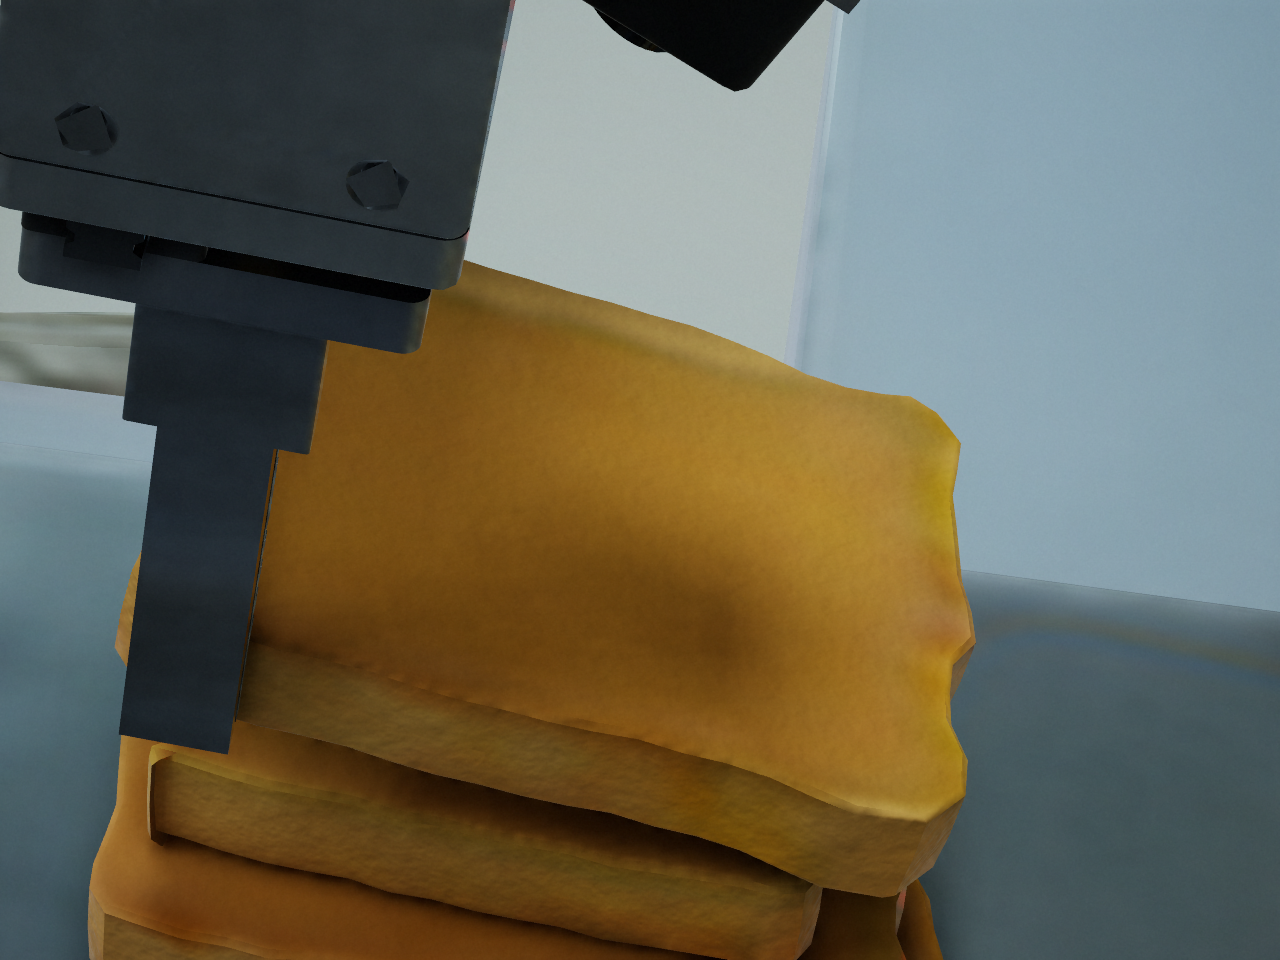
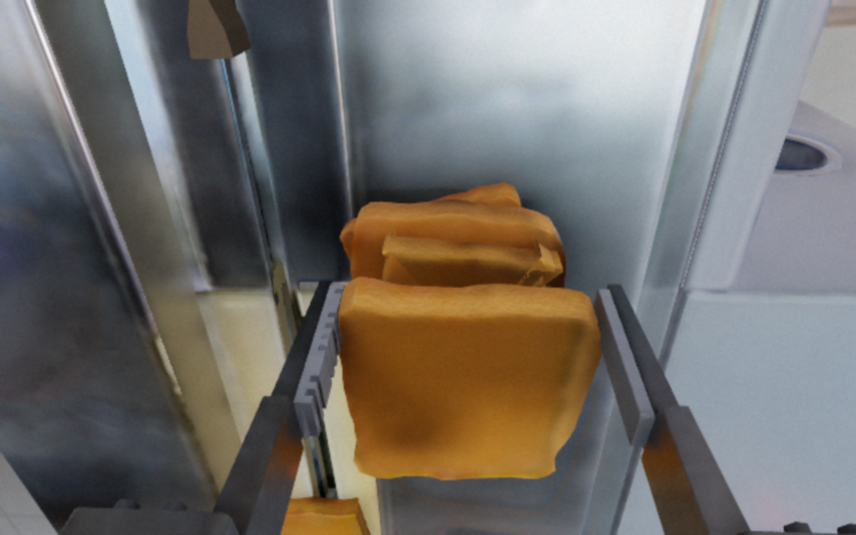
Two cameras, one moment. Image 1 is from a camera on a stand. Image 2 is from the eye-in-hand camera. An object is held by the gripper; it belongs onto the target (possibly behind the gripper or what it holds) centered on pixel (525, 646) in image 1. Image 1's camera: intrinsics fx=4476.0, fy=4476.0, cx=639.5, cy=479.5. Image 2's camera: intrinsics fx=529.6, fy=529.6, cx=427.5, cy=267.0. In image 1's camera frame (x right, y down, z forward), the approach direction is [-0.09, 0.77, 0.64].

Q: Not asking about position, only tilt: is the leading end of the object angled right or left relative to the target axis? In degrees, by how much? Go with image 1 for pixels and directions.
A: left, 9.3 deg
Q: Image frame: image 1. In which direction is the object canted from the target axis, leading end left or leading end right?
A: left
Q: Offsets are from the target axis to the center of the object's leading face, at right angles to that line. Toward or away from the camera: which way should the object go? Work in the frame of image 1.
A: Away from the camera
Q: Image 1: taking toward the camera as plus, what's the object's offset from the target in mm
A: +1 mm
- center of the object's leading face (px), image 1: [564, 587]
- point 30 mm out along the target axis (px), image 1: [545, 447]
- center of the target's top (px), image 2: [464, 348]
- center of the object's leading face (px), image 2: [461, 378]
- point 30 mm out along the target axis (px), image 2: [466, 414]
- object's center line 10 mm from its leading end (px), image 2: [461, 403]
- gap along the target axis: 11 mm
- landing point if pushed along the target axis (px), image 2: [461, 357]
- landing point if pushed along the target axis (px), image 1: [556, 657]
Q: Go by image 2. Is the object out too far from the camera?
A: Yes
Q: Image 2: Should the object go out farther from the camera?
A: No
